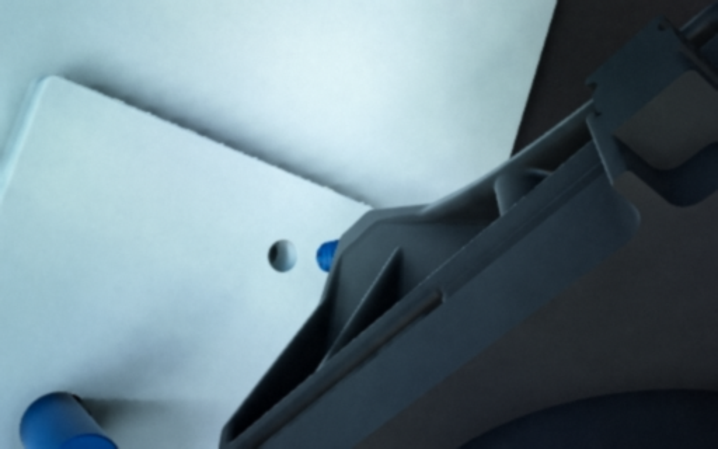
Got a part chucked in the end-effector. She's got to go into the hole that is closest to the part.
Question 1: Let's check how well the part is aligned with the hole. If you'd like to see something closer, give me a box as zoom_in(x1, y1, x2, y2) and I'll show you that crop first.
zoom_in(230, 170, 380, 320)
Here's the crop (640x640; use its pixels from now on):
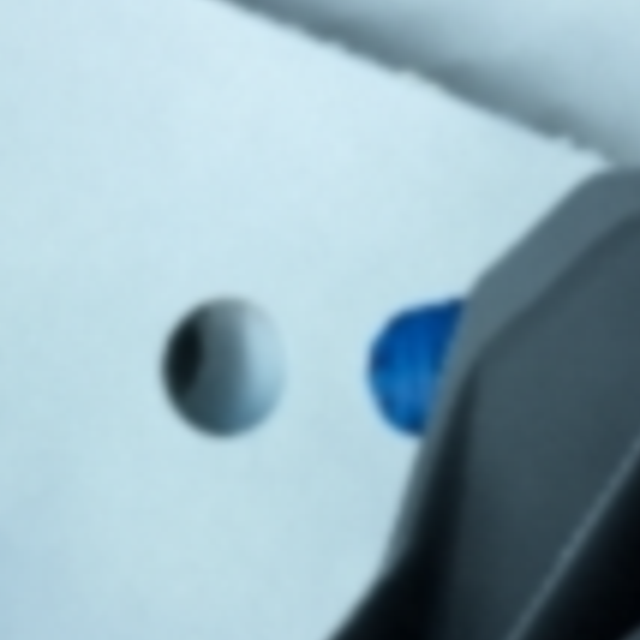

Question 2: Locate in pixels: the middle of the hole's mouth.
(228, 367)

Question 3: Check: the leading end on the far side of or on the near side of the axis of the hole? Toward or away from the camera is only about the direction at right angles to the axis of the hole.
Far side

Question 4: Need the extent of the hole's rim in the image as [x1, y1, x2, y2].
[165, 299, 290, 434]

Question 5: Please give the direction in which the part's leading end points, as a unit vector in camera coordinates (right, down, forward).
[-0.58, 0.14, 0.80]

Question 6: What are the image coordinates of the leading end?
(418, 372)

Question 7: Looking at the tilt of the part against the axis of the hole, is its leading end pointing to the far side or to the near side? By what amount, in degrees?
Can't tell exactly from this view: somewhere between 26° to the near side and 2° to the far side. A closer look or another angle would help.

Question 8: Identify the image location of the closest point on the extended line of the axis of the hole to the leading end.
(368, 392)

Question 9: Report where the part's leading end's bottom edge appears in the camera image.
(414, 437)

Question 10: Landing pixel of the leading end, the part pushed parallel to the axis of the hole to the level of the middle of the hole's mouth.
(275, 348)

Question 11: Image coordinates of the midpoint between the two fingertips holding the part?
(637, 291)

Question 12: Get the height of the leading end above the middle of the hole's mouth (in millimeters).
20.3

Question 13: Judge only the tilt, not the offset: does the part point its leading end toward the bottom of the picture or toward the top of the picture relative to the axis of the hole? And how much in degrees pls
Can't tell exactly from this view: probably between 3° up and 25° down. I'd look again from closer, or from another side.

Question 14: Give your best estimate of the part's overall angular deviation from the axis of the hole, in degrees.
12
